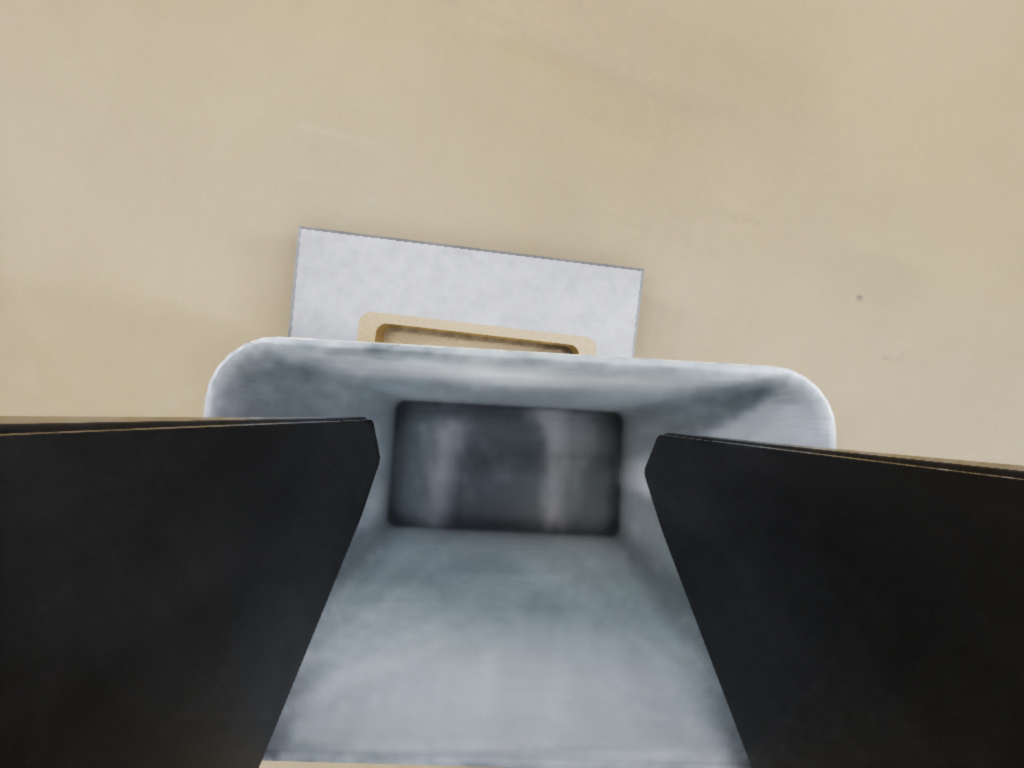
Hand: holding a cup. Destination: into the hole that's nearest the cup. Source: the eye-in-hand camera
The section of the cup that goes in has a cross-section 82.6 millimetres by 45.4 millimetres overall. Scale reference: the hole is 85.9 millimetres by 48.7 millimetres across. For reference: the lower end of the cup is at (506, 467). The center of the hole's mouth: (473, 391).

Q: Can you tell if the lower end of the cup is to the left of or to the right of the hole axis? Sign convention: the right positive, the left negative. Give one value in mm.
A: +13.3

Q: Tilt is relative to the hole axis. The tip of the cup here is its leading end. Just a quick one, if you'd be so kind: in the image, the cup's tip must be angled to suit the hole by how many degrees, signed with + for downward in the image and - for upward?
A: -6°

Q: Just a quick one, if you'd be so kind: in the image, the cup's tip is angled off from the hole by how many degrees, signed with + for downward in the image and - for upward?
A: +6°

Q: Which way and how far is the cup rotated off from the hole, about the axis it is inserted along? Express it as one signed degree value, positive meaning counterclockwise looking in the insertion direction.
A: +3°

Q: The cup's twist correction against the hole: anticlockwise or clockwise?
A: The twist correction is clockwise.

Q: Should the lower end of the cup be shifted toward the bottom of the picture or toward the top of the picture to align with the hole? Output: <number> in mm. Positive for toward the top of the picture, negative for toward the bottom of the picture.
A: +25.9

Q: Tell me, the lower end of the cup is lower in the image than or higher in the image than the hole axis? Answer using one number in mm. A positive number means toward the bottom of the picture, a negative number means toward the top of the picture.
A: +25.9
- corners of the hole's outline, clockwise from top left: (376, 322), (580, 345), (566, 458), (365, 437)
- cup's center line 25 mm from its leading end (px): (508, 478)
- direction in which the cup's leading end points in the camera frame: [-0.04, 0.07, 1.00]
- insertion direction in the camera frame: [-0.04, -0.04, 1.00]
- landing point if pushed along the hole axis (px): (504, 452)
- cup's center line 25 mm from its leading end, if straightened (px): (508, 487)
